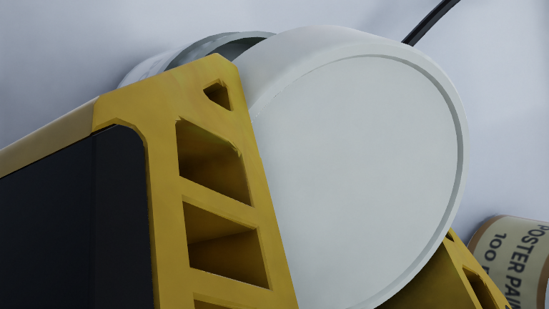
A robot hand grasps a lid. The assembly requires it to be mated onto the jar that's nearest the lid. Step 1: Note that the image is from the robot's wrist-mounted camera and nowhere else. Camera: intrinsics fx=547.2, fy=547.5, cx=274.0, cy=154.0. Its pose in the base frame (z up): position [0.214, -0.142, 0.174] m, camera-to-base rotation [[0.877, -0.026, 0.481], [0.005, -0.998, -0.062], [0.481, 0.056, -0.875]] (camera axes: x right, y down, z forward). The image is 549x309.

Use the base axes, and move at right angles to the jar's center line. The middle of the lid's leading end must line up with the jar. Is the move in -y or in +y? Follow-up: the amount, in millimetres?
+y, 5.8 mm
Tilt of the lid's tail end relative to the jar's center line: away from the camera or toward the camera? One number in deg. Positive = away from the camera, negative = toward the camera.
-0.1
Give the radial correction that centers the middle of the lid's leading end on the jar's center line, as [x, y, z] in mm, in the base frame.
[3.5, 5.8, 0.0]
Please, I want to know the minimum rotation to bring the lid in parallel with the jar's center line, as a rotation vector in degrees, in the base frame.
[-17, 2, 0]
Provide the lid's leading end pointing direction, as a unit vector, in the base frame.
[0.03, 0.29, -0.96]
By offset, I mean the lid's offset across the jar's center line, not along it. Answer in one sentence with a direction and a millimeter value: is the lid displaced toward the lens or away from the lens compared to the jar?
It is displaced 2.9 mm toward the lens.
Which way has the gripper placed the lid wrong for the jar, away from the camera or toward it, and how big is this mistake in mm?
Toward the camera, 2.9 mm.
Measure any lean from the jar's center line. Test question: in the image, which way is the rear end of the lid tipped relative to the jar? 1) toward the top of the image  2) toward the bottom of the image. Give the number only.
2
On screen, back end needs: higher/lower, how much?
Higher, 17.0°
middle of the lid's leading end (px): [309, 166]
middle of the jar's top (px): [262, 133]
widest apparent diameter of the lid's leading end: 282 px
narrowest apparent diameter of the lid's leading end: 226 px
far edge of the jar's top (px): [344, 142]
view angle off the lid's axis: 37.2°
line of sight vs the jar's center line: 27.5°
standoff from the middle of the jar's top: 26.6 mm
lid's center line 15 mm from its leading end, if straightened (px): [356, 173]
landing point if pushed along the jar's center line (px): [249, 158]
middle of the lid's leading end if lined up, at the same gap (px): [324, 136]
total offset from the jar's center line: 6.8 mm
